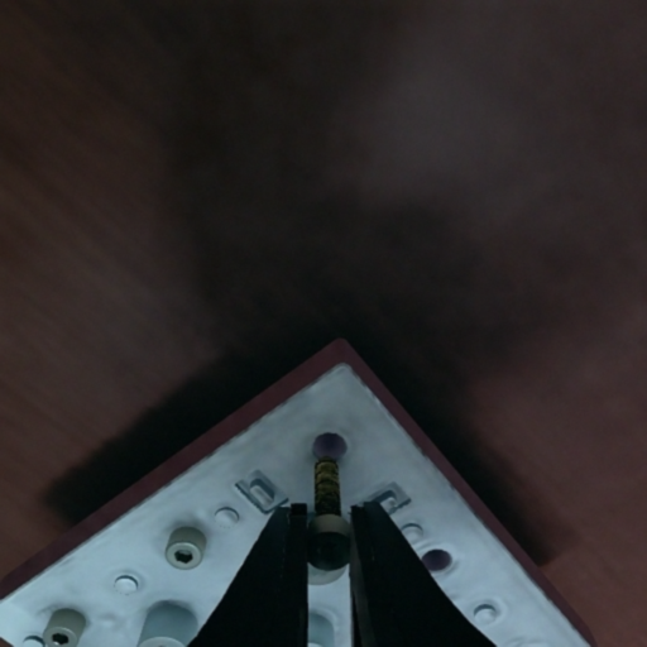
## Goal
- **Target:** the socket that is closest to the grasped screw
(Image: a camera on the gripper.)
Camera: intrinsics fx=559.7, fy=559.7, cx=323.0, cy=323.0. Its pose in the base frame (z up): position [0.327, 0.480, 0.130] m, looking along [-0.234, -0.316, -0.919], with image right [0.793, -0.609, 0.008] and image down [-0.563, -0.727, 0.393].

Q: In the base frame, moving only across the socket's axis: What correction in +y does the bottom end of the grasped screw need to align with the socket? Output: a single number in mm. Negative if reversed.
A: +2
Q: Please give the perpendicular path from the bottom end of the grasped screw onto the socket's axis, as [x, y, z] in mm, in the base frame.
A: [2.6, 2.3, 0.0]
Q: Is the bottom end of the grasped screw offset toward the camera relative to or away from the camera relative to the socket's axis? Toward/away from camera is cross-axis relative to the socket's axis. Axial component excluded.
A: Away
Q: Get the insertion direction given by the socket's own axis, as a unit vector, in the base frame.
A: [0.00, 0.00, -1.00]
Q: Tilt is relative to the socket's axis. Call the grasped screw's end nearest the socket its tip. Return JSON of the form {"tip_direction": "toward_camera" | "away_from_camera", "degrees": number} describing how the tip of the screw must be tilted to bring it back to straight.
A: {"tip_direction": "toward_camera", "degrees": 2}
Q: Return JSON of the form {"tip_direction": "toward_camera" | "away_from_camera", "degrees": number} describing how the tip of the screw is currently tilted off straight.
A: {"tip_direction": "away_from_camera", "degrees": 2}
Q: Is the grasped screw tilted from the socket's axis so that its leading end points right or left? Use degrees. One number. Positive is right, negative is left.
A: -1
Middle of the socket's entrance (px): [329, 447]
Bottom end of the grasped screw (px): [325, 463]
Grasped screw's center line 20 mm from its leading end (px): [328, 532]
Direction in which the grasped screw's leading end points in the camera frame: [-0.02, -0.35, 0.94]
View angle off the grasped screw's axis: 35 degrees
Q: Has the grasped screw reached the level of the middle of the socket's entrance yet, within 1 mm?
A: Yes
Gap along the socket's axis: 1 mm
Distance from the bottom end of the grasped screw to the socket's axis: 3 mm
